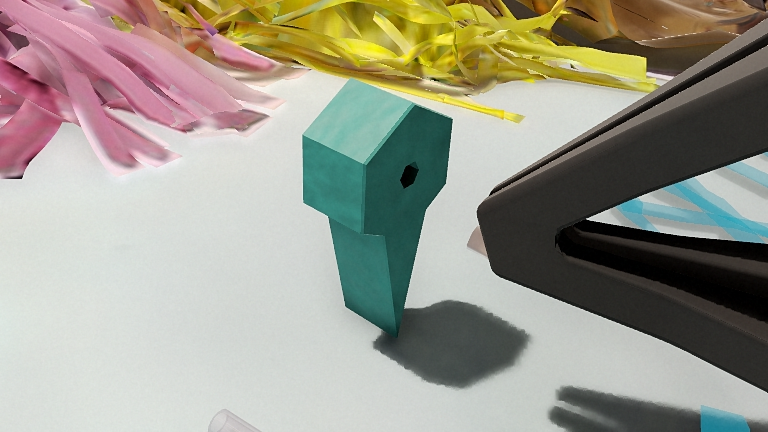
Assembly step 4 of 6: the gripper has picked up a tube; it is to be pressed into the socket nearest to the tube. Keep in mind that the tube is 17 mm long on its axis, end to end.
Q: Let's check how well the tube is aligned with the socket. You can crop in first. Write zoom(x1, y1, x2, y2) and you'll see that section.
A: zoom(380, 130, 500, 250)
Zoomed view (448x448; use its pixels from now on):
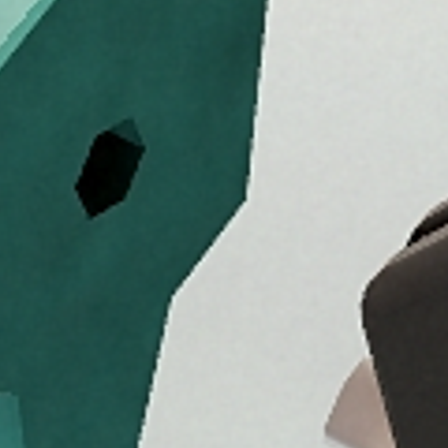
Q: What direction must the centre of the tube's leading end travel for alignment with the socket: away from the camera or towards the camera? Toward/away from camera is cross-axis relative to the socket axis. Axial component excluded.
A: Towards
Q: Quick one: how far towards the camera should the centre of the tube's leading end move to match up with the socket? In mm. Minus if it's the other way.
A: 3.9
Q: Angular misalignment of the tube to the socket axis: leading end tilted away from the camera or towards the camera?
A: Towards
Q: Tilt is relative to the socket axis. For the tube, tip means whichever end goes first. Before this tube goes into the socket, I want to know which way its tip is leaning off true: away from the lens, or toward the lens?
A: Toward the lens
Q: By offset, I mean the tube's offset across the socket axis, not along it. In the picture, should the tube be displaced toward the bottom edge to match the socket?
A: No
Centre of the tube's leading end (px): [343, 399]
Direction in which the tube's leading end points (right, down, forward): [-0.86, -0.44, 0.25]
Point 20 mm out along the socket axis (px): [423, 315]
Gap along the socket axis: 16.3 mm
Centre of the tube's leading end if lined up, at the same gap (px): [362, 286]
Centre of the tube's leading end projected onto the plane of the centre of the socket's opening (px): [98, 277]
